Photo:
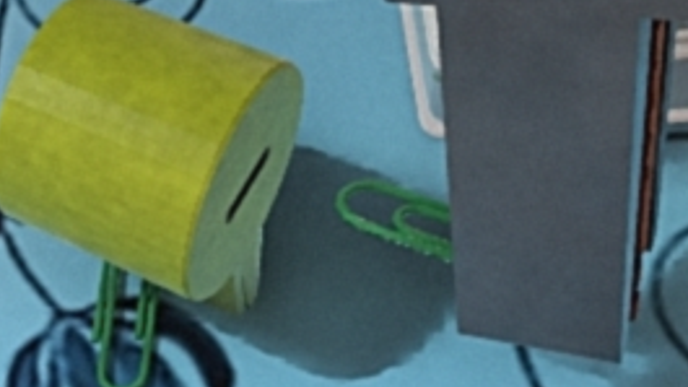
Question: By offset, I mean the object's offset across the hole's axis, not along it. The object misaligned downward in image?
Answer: No
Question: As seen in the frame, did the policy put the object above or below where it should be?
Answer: Above
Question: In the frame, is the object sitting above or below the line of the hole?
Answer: Above
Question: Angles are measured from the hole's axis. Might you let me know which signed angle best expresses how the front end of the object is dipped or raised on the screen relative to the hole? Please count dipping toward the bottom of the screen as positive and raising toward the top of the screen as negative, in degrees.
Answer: +2°
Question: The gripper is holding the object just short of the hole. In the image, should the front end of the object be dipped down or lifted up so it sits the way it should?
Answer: up
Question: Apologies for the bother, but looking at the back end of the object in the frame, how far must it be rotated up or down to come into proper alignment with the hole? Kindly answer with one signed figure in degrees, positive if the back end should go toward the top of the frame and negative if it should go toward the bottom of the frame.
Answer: -2°
